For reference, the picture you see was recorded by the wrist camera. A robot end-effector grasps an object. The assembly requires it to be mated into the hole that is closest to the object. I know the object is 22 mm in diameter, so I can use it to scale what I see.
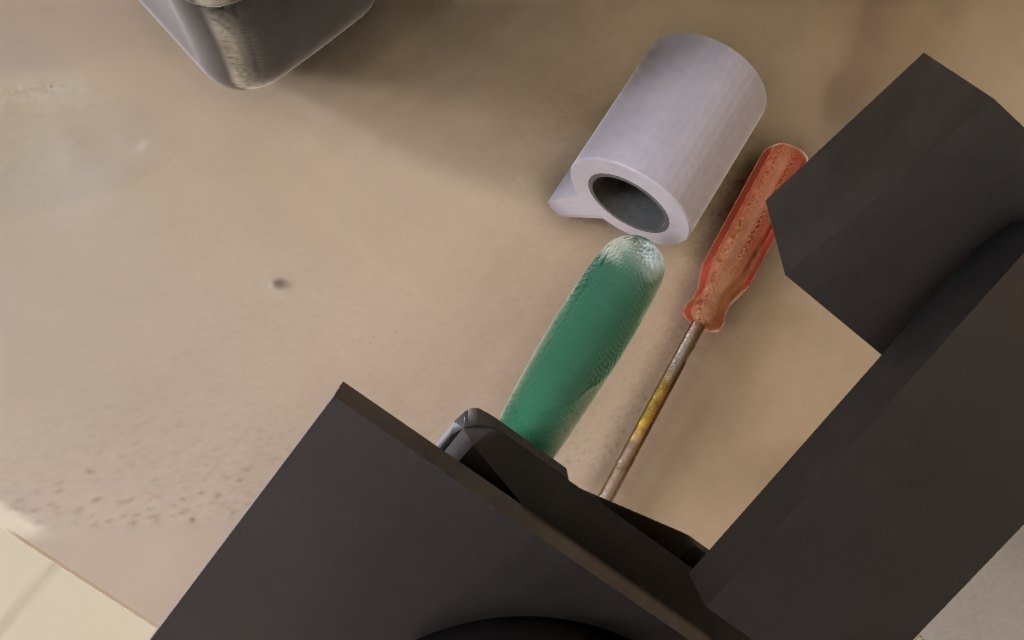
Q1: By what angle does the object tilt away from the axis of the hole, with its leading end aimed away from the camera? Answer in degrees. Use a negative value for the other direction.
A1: +6

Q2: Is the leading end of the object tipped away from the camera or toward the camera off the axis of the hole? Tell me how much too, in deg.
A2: 6° away
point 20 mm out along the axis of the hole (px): (594, 257)
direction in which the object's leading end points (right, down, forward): [0.53, -0.80, 0.30]

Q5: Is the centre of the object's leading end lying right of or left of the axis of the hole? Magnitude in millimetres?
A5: 10.8 mm right

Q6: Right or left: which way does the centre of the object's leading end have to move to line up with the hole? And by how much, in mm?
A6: 10.8 mm left
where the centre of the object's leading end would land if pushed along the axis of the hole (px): (658, 222)
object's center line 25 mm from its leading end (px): (605, 309)
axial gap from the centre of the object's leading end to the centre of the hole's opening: 7.7 mm
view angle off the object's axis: 62°

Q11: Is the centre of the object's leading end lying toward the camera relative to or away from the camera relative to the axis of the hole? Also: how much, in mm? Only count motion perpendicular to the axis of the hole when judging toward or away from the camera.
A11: 0.1 mm away
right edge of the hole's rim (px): (664, 225)
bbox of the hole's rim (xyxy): [592, 176, 664, 230]
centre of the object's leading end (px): (646, 243)
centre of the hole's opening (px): (628, 204)
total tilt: 6°
